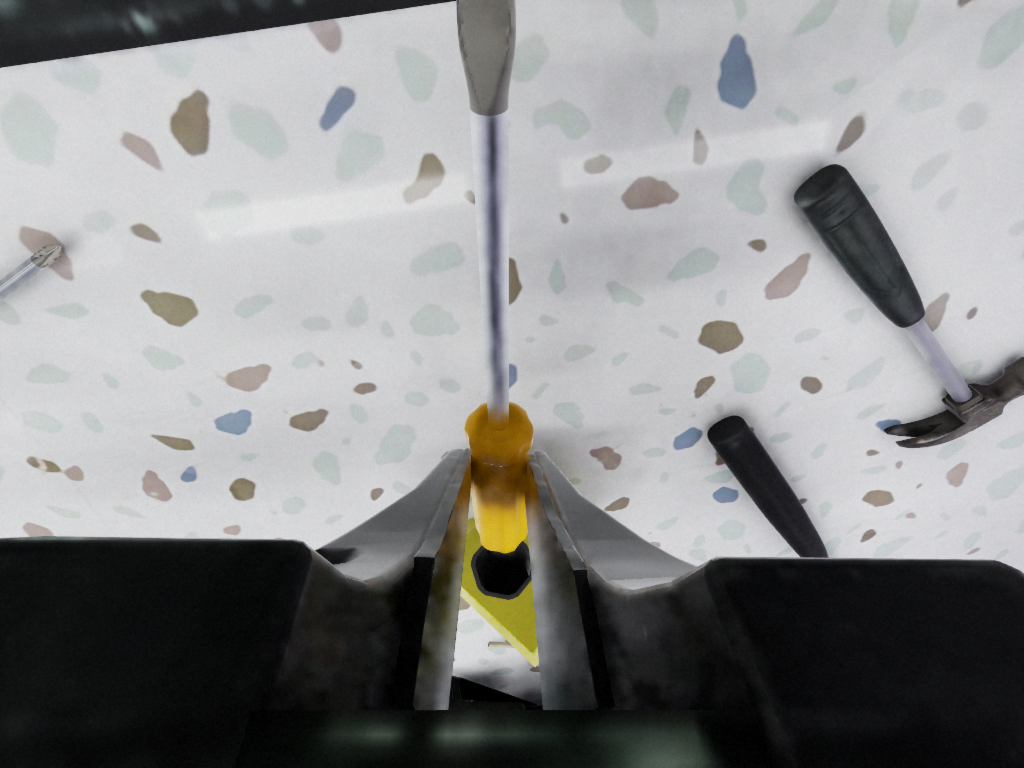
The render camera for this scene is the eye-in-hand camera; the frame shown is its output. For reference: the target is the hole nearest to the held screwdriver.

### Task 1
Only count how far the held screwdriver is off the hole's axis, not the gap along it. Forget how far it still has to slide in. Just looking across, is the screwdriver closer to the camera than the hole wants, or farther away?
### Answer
farther away
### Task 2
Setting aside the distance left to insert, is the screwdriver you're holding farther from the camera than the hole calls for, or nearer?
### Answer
Farther
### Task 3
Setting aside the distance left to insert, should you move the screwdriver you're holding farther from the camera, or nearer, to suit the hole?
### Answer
Nearer
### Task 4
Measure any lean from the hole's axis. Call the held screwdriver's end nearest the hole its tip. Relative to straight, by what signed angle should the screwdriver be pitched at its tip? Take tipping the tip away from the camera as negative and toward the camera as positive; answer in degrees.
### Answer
-3°
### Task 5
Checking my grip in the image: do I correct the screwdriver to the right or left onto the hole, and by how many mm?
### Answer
Left, 2.8 mm
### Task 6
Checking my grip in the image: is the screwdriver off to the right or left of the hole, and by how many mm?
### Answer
Right, 2.8 mm
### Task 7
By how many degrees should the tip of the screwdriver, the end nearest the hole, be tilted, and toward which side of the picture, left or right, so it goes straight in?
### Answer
4° to the right
